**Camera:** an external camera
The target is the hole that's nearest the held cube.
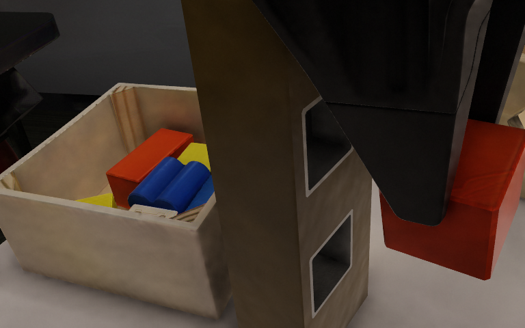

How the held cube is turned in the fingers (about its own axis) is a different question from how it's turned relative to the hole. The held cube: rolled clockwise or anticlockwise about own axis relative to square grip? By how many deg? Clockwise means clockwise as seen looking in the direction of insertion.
Anticlockwise, 17 deg
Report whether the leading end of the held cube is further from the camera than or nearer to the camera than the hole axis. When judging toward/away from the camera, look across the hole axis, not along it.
Nearer
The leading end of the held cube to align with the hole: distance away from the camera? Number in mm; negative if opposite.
+15
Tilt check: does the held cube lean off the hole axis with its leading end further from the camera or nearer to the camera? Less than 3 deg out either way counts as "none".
none
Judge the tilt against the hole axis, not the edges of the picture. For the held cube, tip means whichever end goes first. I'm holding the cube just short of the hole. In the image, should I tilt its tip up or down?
Up
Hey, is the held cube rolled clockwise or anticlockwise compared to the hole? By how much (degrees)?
Anticlockwise, 12 deg
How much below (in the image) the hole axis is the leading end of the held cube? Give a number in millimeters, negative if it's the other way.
+8
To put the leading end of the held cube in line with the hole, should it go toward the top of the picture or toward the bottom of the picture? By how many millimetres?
Up, 8 mm
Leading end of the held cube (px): (401, 178)
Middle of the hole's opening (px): (330, 132)
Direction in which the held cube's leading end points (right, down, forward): [-0.81, -0.23, 0.54]
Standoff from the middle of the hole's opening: 32 mm
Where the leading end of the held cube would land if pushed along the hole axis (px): (304, 150)
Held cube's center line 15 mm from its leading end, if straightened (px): (454, 193)
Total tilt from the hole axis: 2 deg
